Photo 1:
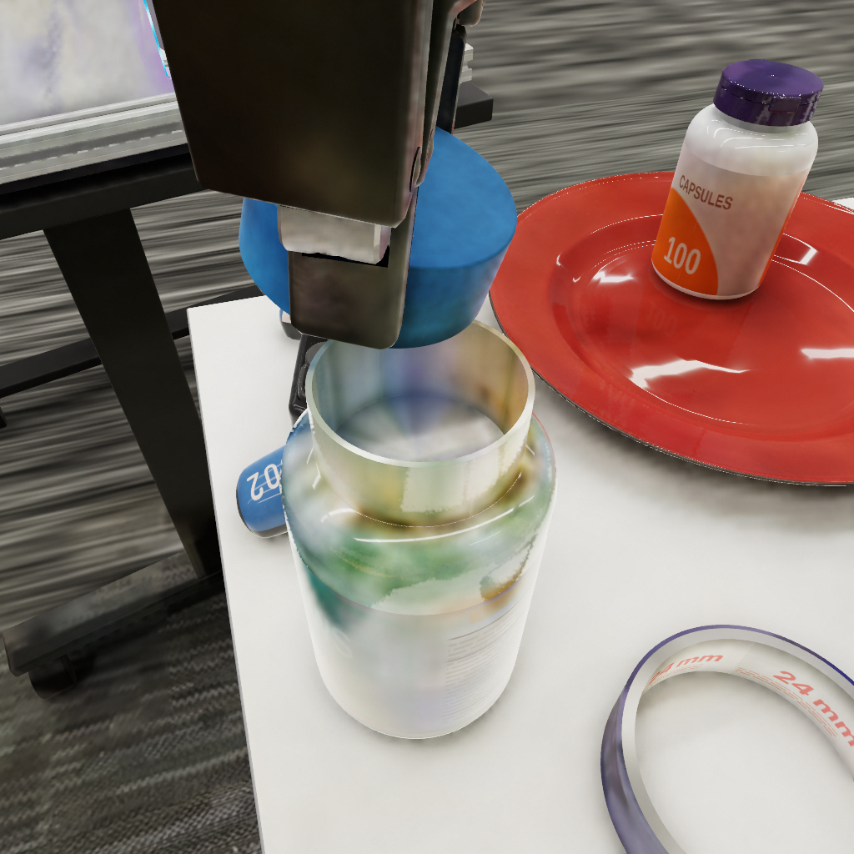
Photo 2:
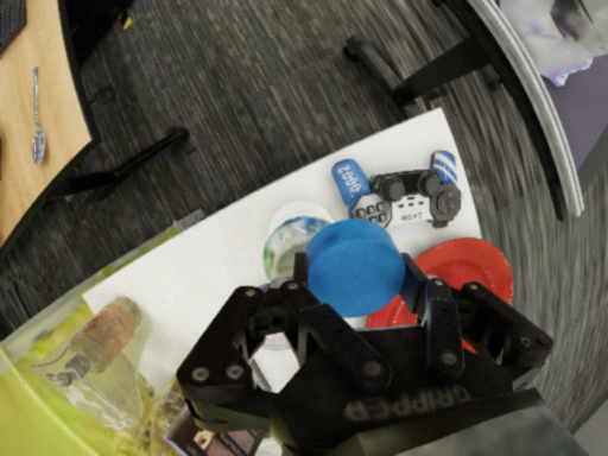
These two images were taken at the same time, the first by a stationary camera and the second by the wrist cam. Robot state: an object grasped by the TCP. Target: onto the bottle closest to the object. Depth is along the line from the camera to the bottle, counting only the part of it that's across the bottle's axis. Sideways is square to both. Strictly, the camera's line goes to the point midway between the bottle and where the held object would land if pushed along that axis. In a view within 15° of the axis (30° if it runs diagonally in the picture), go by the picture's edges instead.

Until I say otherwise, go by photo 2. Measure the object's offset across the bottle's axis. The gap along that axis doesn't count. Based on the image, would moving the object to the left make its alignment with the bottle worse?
No
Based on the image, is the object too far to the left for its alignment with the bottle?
No
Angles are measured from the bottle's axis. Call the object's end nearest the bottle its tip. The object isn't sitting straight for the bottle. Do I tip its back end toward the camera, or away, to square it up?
Toward
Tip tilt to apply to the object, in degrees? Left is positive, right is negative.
+7°
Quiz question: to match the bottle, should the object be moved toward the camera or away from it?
Away from it
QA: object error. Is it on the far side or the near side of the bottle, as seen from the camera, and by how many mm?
Near side, 7.4 mm
